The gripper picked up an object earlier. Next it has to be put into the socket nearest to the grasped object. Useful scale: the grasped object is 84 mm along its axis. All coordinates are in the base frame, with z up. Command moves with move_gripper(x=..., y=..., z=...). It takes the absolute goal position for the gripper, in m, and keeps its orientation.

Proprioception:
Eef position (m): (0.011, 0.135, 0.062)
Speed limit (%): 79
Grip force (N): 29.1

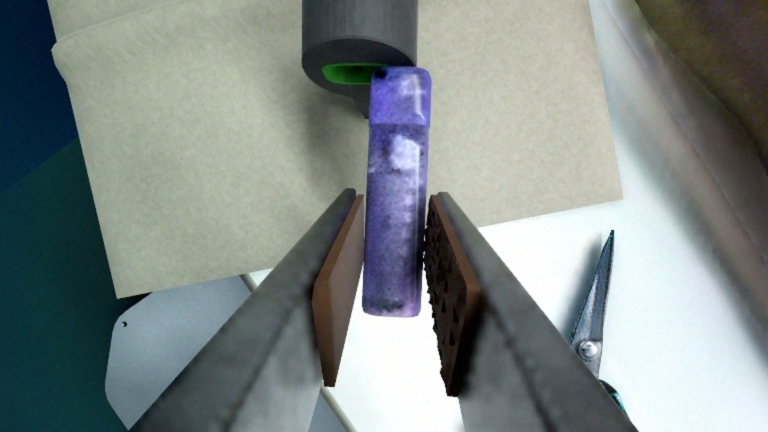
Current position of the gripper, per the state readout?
(0.011, 0.135, 0.062)
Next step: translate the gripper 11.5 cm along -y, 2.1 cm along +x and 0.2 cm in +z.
move_gripper(x=0.032, y=0.020, z=0.064)
